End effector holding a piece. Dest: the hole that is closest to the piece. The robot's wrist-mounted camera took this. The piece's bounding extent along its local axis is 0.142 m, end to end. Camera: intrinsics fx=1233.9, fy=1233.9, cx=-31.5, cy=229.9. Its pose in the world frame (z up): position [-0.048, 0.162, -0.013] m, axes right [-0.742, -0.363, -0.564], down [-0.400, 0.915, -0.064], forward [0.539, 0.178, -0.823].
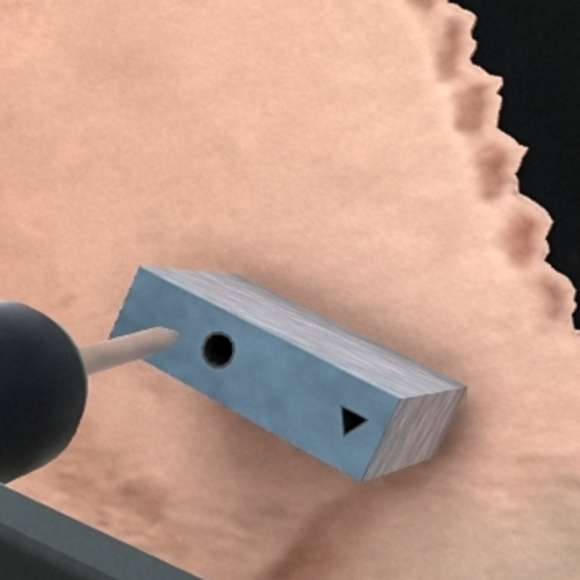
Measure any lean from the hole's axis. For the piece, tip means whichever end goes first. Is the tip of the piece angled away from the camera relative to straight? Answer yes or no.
yes

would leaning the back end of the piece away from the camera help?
yes

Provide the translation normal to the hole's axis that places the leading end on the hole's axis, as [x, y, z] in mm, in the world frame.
[-2.6, 1.7, 0.0]

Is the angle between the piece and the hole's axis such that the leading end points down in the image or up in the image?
up

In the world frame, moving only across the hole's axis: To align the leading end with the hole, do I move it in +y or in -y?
+y

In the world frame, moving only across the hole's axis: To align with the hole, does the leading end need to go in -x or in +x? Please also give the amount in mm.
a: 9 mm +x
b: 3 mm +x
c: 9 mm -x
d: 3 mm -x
d

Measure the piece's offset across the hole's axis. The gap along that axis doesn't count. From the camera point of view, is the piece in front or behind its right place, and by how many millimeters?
Behind, 2 mm
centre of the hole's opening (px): (218, 349)
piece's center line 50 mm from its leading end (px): (40, 379)
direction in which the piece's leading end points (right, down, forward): [0.49, -0.04, 0.87]
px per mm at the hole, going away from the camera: 5.5
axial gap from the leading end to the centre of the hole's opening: 13 mm
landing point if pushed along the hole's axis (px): (209, 334)
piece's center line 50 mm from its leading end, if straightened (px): (11, 336)
